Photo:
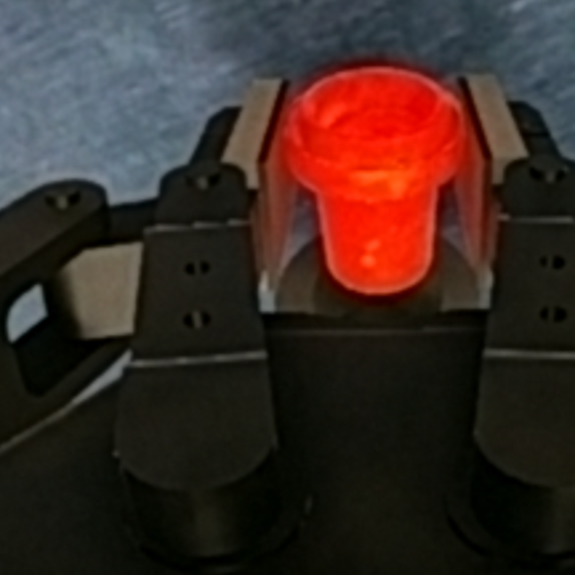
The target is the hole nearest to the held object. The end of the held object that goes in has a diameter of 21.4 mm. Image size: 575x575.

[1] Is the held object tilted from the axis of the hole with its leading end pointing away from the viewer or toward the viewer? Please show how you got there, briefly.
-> If it were straight, the held object would be seen about 38° from end-on
It's seen about 50° from end-on
Its back end leans 50 - 38 = 12° away from the viewer, so its leading end points toward the viewer
Answer: toward
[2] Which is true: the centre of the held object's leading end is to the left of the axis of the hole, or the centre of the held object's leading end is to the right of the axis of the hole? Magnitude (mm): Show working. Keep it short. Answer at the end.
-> Leading end at (379, 264), hole at (377, 295)
Gap along the axis ≈ 9.4 mm
Pushed straight in, it lands at (380, 293)
Its miss has a component of 2.9 px to the right
Scale that way ≈ 5.1 px/mm
Offset = 2.9 / 5.1 = 0.6 mm
Answer: right, 0.6 mm
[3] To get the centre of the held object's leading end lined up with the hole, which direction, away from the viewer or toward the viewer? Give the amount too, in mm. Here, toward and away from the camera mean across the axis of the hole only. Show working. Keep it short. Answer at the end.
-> Leading end at (379, 264), hole at (377, 295)
Gap along the axis ≈ 9.4 mm
Pushed straight in, it lands at (380, 293)
Its miss has a component of 1.7 px away from the viewer
Scale that way ≈ 4.03 px/mm
Offset = 1.7 / 4.03 = 0.4 mm
Answer: toward, 0.4 mm
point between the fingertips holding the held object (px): (375, 142)
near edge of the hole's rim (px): (379, 349)
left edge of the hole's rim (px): (311, 296)
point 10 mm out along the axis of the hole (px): (376, 263)
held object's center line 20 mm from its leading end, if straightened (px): (377, 192)
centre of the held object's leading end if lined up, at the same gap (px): (376, 265)
